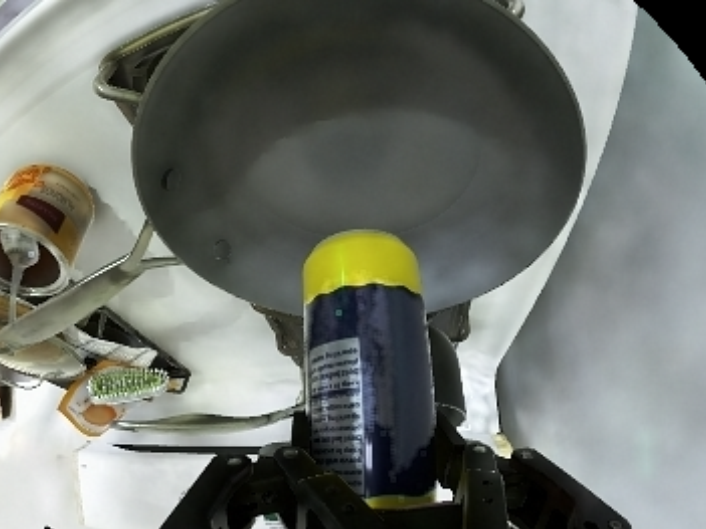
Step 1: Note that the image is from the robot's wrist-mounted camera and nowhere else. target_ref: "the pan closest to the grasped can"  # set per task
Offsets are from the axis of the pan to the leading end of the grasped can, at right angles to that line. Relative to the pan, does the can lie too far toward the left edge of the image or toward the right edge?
It lies too far toward the left edge.
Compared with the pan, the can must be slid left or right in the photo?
Right
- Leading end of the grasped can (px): (359, 255)
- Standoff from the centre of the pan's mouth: 4 mm
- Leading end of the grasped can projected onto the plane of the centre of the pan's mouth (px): (358, 249)
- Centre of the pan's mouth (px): (370, 207)
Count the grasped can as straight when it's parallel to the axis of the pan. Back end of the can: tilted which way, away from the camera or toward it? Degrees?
Away from the camera, 10°
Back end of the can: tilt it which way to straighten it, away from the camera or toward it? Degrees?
Toward the camera, 10°
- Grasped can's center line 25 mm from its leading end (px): (363, 300)
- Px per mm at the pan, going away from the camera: 1.6
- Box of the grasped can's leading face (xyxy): [310, 227, 407, 277]
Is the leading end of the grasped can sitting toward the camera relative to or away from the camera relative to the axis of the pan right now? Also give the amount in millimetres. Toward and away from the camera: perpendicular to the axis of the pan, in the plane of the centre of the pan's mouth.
28 mm away
